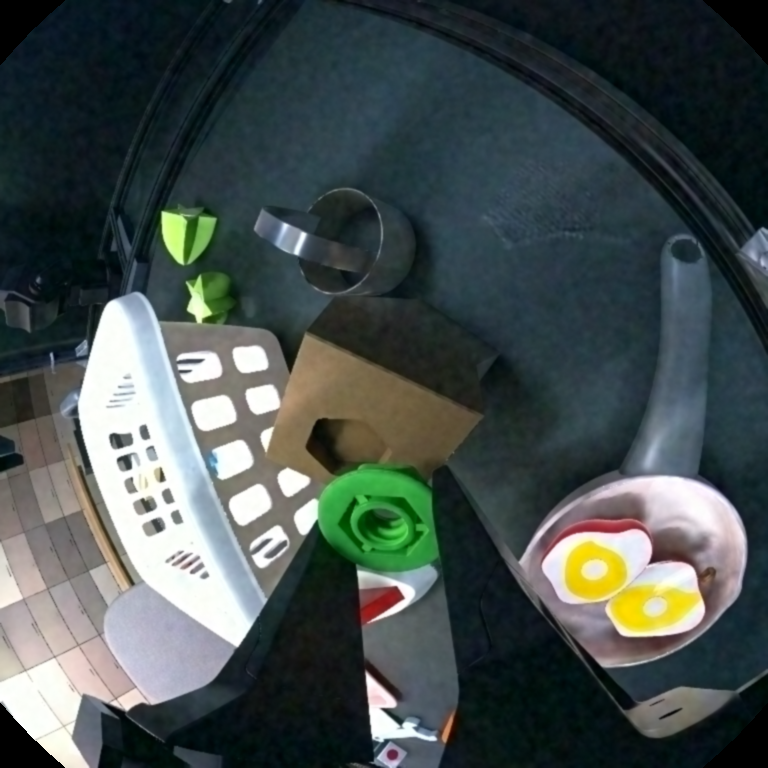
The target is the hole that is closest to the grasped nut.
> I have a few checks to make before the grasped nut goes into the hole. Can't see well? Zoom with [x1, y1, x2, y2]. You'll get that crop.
[270, 340, 550, 620]
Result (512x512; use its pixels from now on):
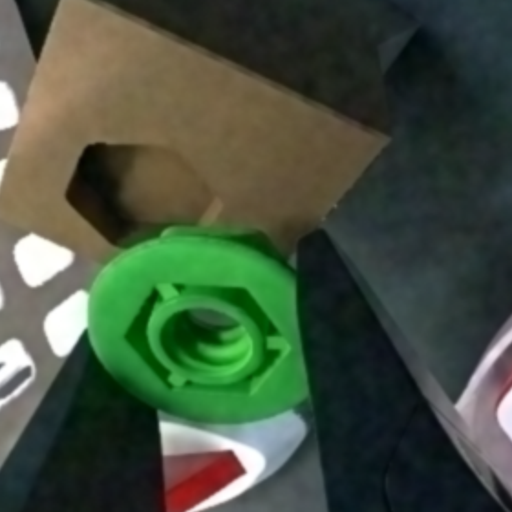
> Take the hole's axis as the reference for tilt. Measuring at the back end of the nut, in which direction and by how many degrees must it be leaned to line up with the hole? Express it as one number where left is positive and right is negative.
-5°
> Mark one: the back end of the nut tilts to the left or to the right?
left
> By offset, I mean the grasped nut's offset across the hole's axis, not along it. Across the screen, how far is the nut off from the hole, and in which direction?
15.8 mm to the right
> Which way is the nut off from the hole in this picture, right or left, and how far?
Right, 15.8 mm
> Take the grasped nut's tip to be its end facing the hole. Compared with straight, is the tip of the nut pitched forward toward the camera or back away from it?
The tip is pitched back away from the camera.
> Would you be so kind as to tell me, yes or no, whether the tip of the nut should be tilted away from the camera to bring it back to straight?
No
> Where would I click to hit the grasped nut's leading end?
(219, 292)
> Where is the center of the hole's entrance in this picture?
(141, 201)
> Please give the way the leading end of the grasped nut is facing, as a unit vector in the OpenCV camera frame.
[0.17, -0.31, 0.94]
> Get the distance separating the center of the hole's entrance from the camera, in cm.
11.0 cm
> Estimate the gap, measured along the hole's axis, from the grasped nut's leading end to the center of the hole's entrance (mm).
17.2
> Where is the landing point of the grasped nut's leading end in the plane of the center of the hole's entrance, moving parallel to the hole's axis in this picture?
(232, 214)
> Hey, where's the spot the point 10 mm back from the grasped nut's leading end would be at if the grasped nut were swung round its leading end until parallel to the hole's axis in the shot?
(210, 346)
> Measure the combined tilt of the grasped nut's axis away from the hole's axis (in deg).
15
